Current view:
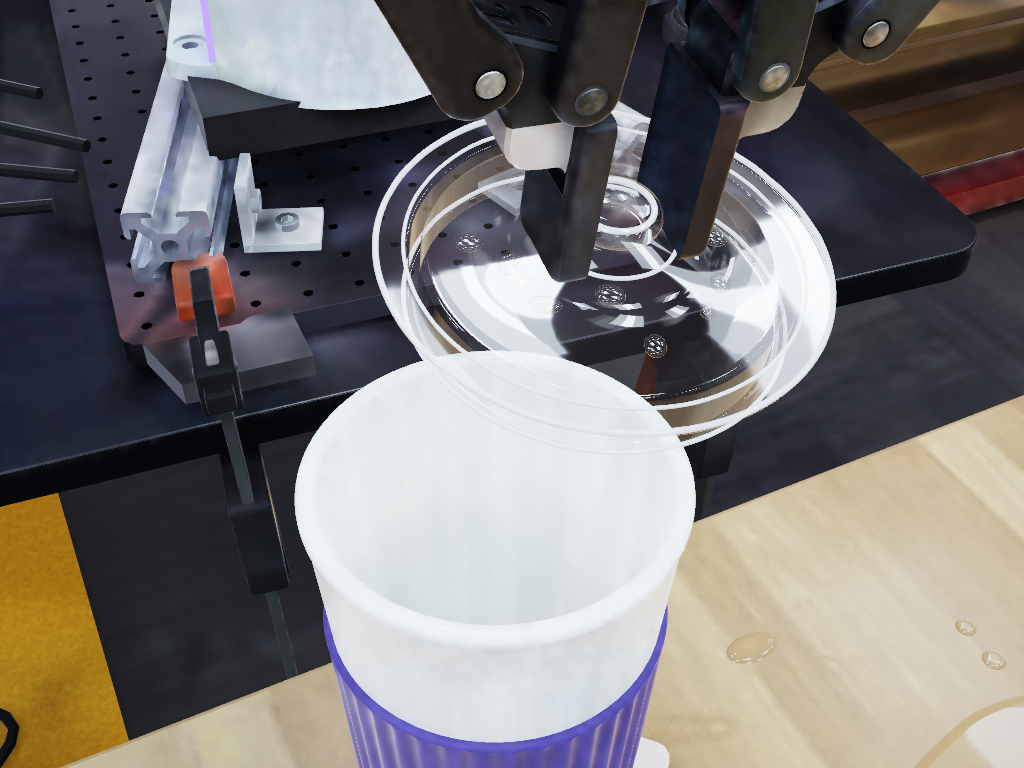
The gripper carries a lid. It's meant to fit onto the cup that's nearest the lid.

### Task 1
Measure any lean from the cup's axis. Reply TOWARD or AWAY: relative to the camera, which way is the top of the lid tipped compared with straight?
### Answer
TOWARD
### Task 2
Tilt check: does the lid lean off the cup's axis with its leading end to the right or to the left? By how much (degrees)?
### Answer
Left, 6 degrees
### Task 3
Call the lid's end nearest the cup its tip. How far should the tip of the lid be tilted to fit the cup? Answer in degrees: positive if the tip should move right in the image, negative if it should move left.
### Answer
+6°
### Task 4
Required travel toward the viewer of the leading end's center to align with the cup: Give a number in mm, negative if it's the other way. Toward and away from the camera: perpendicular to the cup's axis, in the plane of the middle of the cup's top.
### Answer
15
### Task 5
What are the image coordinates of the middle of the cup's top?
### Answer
[495, 476]
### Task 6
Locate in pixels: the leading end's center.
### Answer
[595, 301]
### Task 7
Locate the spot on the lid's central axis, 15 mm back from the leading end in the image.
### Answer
[606, 249]
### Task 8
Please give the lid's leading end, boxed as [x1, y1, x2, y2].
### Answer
[400, 175, 785, 456]
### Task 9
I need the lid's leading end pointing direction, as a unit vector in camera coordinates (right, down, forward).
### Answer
[-0.10, 0.65, 0.76]
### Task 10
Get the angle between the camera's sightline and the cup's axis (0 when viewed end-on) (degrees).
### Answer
44 degrees
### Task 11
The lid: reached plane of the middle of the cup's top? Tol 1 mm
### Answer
No
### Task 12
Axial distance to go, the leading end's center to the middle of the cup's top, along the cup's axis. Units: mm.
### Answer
39 mm
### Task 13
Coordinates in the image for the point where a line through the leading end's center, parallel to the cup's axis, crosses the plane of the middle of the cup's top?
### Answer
[586, 433]
